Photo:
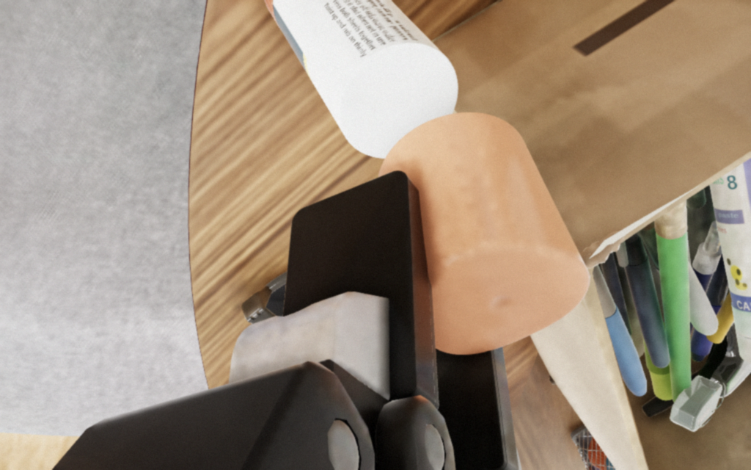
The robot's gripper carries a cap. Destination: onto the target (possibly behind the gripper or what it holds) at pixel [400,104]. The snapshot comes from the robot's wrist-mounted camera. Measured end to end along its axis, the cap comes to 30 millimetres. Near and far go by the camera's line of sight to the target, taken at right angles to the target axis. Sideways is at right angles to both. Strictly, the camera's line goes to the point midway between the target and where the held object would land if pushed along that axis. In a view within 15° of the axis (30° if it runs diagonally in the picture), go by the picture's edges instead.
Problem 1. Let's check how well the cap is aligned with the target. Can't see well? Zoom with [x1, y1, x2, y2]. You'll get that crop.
[220, 0, 630, 410]
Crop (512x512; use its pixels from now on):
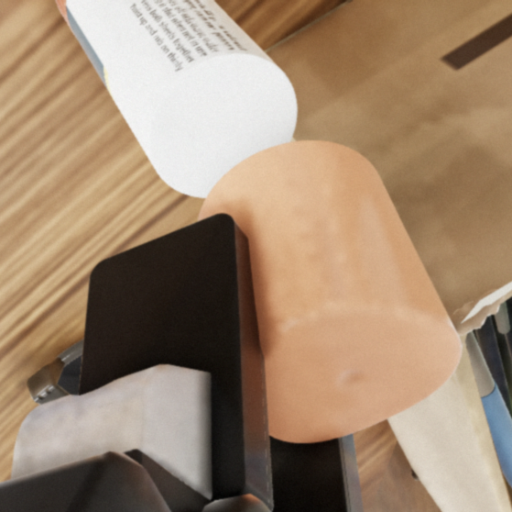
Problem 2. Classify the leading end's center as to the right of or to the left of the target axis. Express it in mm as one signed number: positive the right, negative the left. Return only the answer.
-0.3
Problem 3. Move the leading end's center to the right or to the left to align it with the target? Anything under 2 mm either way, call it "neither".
neither
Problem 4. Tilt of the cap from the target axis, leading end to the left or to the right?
right
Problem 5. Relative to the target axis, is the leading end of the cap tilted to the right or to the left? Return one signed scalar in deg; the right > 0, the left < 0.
11
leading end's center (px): x=290, y=218
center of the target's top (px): x=224, y=130
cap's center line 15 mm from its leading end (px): x=318, y=292
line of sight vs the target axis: 36°
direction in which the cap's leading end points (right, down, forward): [-0.17, -0.71, 0.68]
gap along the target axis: 26.9 mm
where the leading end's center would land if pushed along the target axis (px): x=223, y=130
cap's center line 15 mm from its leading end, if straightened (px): x=338, y=280
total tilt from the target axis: 11°
